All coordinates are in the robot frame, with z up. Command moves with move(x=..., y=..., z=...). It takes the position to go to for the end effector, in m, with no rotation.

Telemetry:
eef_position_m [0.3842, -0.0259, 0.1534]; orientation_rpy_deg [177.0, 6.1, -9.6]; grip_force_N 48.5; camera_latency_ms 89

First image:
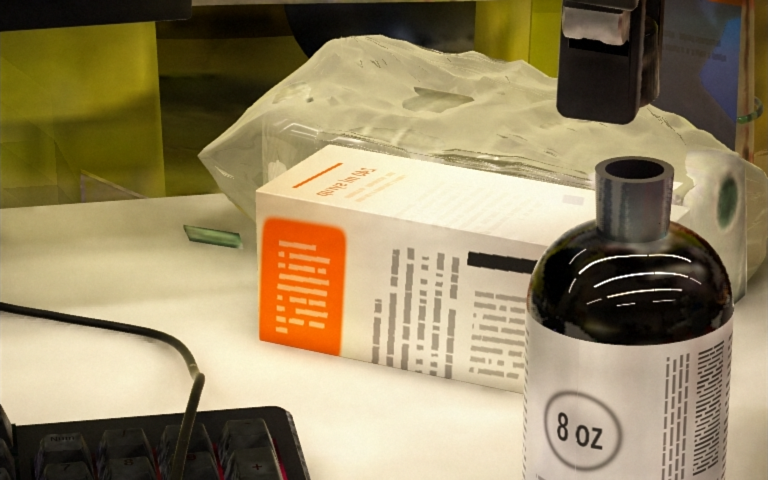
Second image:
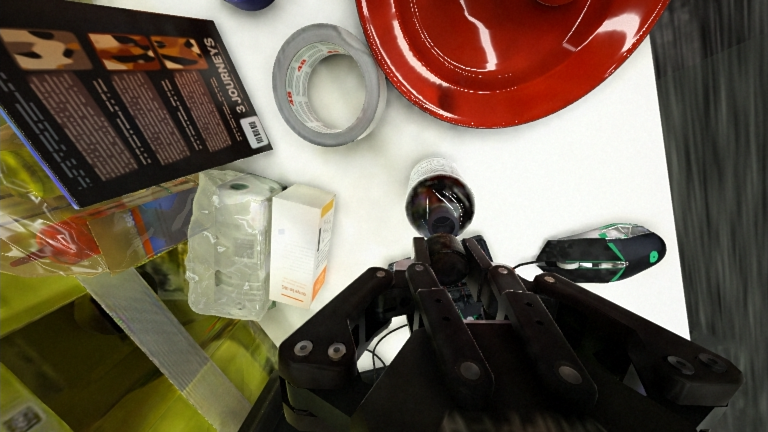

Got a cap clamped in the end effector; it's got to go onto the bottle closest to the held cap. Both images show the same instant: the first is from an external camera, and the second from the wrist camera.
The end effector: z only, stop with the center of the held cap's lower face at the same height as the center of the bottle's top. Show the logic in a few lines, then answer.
Now at [0.3842, -0.0259, 0.1534]
Move by [0.0000, 0.0000, -0.0206]
x: 0.3842 + 0.0000 = 0.3842
y: -0.0259 + 0.0000 = -0.0259
z: 0.1534 - 0.0206 = 0.1328
Final answer: move(x=0.3842, y=-0.0259, z=0.1328)
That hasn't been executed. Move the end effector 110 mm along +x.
move(x=0.4942, y=-0.0259, z=0.1534)
